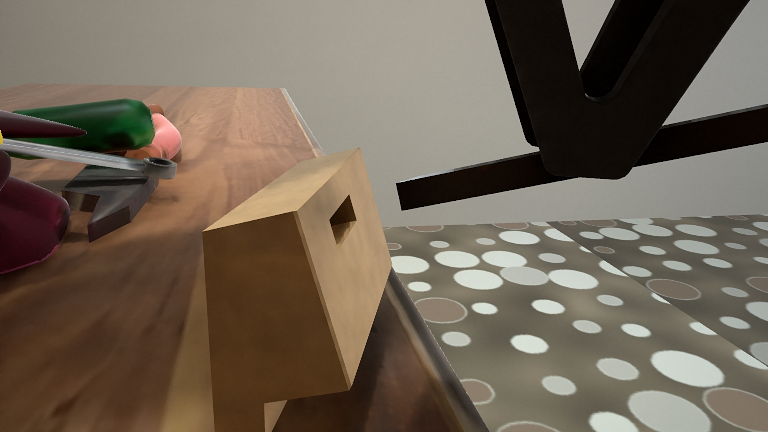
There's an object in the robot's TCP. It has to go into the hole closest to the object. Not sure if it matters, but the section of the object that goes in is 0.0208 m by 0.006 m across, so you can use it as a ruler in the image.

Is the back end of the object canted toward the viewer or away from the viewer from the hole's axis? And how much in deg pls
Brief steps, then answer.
Leading end at (409, 192)
50 mm back along its center line: (645, 145)
If it were straight, that would be at (640, 141)
The difference has a component of 6.1 px toward the viewer
At about 1.28 px/mm, that's 6.1 / 1.28 = 4.8 mm
Its back end leans asin(4.8 / 50) = 6° that way, so its leading end points away from the viewer
Answer: 6° toward
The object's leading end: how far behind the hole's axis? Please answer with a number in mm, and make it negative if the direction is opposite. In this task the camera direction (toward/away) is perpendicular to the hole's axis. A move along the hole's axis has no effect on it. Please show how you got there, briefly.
Leading end at (409, 192), hole at (344, 220)
Gap along the axis ≈ 16.9 mm
Pushed straight in, it lands at (340, 207)
Its miss has a component of 1.3 px toward the viewer
Scale that way ≈ 1.16 px/mm
Offset = 1.3 / 1.16 = 1.1 mm
Answer: -1.1
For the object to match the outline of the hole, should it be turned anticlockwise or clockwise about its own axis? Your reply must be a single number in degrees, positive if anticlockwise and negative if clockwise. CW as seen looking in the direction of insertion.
10
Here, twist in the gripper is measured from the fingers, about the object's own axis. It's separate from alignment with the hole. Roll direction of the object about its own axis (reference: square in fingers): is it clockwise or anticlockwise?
Clockwise
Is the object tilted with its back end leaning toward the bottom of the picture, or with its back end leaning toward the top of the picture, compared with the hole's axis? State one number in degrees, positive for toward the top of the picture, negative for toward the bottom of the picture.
-1
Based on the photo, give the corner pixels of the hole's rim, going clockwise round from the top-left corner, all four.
(349, 194), (356, 220), (338, 250), (329, 219)
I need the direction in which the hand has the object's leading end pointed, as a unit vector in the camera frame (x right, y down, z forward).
[-0.94, 0.18, 0.30]
